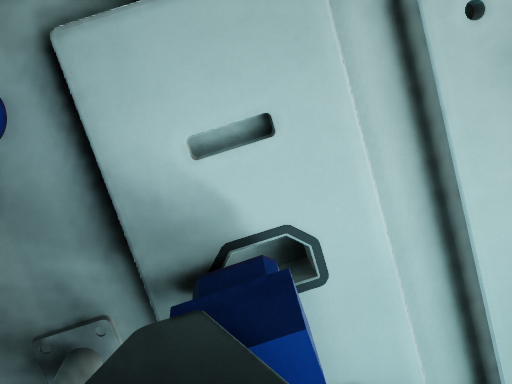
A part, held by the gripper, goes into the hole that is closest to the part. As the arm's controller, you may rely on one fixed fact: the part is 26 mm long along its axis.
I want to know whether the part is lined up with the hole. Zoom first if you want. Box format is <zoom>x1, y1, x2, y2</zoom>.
<zoom>80, 114, 350, 384</zoom>
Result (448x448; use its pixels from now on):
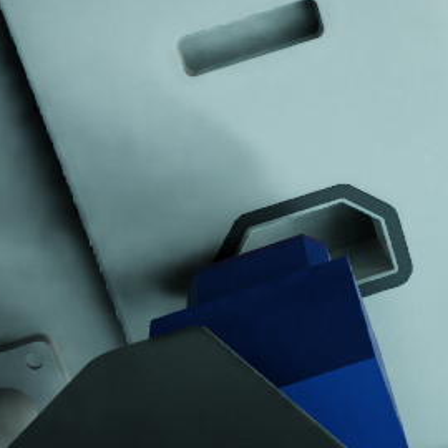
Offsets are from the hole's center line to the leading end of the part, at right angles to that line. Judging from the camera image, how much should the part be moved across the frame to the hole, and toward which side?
6 mm toward the right
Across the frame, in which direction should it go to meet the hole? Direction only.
right
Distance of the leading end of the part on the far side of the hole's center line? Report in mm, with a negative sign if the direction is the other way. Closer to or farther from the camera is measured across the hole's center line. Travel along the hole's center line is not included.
0
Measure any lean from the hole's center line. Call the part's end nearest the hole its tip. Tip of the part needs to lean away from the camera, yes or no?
Yes
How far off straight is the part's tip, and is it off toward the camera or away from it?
11°, toward the camera
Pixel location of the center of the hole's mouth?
(308, 255)
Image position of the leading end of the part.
(261, 278)
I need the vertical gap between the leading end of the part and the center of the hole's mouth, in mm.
4
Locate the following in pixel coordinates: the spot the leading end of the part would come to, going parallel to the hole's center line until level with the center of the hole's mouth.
(259, 264)
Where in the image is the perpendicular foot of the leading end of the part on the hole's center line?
(312, 268)
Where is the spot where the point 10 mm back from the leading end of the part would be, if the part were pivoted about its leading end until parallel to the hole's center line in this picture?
(264, 315)
